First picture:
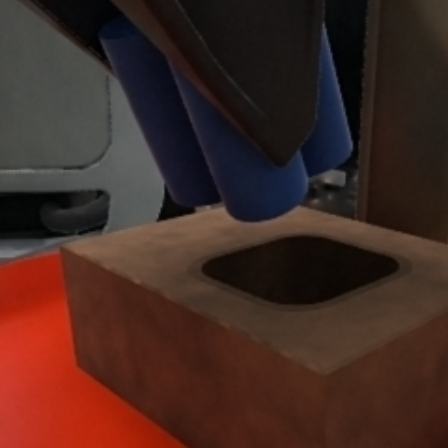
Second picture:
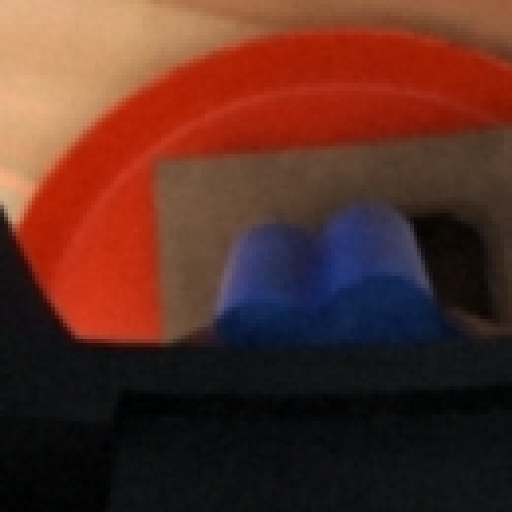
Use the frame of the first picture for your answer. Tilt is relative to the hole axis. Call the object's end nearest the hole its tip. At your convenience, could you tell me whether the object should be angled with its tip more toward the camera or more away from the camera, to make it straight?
Toward

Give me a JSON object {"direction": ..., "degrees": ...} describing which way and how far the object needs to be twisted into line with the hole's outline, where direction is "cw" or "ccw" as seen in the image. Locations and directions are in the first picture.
{"direction": "cw", "degrees": 7}

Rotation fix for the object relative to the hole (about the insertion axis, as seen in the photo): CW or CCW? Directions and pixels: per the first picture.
CW

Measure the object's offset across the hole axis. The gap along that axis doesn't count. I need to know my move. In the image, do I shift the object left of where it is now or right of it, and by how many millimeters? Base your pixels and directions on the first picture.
Right of it, 8.1 mm

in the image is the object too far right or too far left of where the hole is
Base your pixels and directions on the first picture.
too far left

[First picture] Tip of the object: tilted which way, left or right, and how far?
14° to the right

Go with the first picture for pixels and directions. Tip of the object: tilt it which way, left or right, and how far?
14° to the left

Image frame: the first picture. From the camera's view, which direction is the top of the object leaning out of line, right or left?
Left

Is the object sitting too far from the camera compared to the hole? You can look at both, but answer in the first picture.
Yes

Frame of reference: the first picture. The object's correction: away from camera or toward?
Toward the camera.
